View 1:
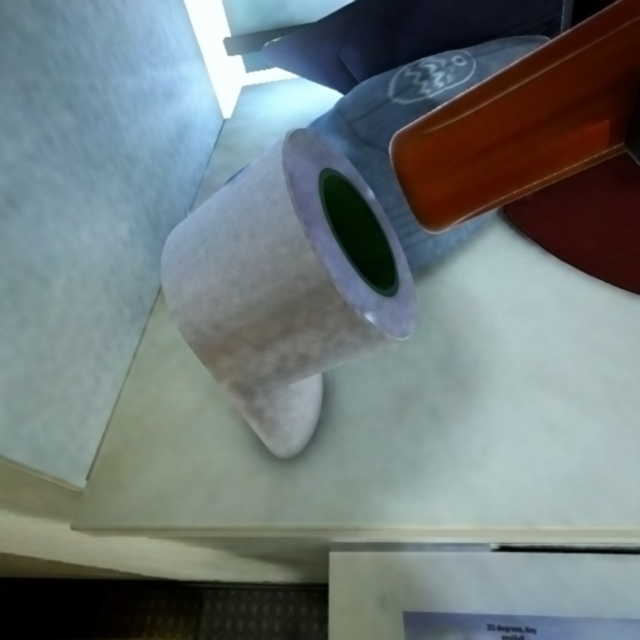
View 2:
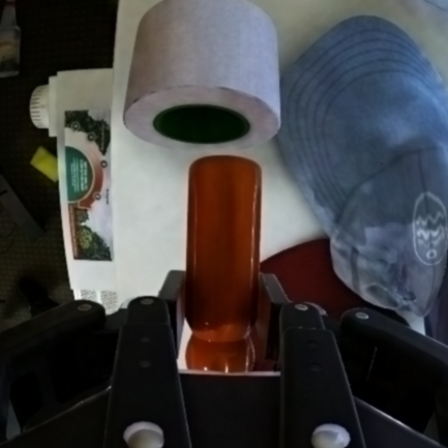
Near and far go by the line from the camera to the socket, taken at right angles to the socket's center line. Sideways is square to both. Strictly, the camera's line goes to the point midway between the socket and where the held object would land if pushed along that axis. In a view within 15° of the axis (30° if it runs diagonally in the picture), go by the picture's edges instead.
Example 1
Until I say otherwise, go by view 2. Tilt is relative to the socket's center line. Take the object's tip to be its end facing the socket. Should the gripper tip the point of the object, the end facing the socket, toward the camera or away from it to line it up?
Away from it
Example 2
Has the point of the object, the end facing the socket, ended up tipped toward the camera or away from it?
Toward the camera
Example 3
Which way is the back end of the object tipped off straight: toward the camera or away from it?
The back end is tipped away from the camera.
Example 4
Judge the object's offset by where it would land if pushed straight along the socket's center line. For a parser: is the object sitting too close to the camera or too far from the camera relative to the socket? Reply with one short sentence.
It is too far from the camera.
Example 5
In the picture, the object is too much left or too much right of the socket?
Too much right
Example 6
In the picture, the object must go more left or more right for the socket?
More left
